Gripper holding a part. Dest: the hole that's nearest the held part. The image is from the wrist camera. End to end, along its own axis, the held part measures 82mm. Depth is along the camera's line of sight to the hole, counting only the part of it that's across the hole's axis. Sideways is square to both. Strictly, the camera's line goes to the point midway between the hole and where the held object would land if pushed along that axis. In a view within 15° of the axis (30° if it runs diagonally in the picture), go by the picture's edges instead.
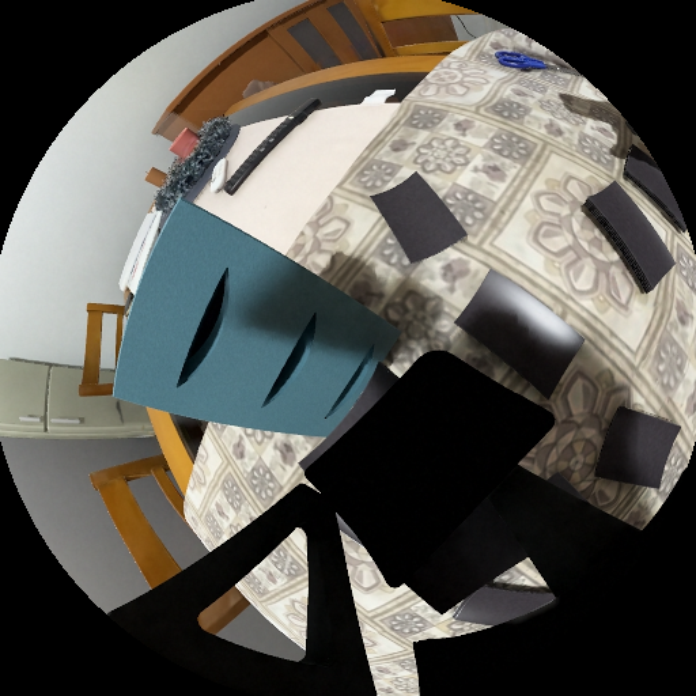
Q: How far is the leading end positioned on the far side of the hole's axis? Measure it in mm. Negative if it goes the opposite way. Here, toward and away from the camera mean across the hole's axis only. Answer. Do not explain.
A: 0
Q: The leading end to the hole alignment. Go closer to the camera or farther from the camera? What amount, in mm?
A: 0 mm
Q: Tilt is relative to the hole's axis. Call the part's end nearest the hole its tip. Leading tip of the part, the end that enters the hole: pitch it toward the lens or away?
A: Away
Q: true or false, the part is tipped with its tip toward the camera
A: true
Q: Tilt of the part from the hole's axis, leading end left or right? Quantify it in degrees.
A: 3° left
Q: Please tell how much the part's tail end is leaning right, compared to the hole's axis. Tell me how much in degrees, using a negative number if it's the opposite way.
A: 3
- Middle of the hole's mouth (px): [293, 366]
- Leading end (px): [339, 418]
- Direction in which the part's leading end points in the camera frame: [-0.63, -0.58, 0.51]
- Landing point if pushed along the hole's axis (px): [296, 362]
